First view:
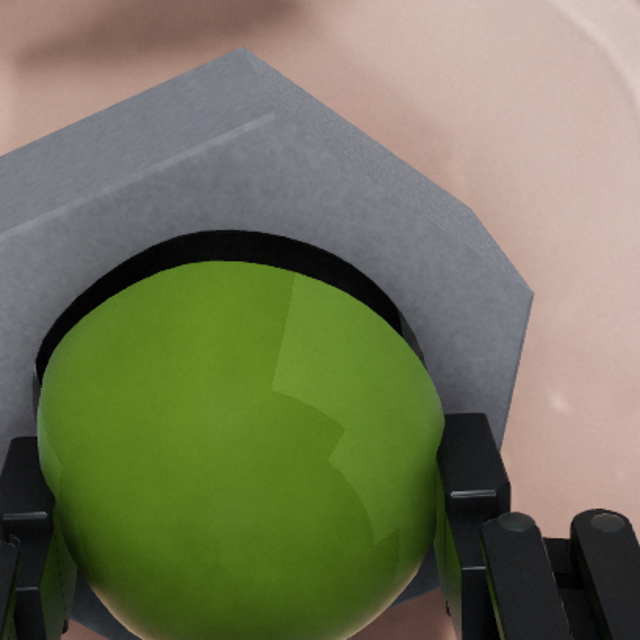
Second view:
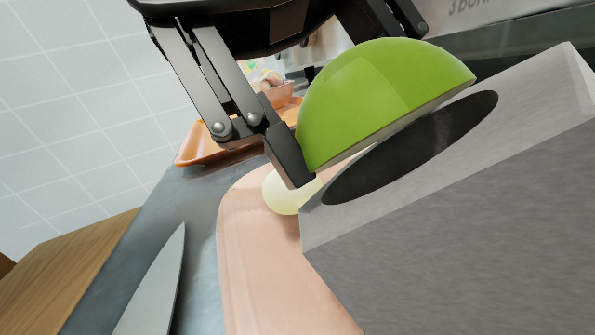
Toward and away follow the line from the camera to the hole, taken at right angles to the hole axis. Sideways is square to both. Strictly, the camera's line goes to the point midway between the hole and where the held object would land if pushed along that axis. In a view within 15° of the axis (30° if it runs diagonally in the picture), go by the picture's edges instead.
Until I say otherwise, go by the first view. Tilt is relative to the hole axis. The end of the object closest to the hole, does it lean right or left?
It leans right.
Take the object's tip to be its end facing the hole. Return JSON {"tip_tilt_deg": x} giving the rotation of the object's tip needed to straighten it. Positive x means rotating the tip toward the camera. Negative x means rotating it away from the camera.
{"tip_tilt_deg": -3}
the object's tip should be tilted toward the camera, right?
no
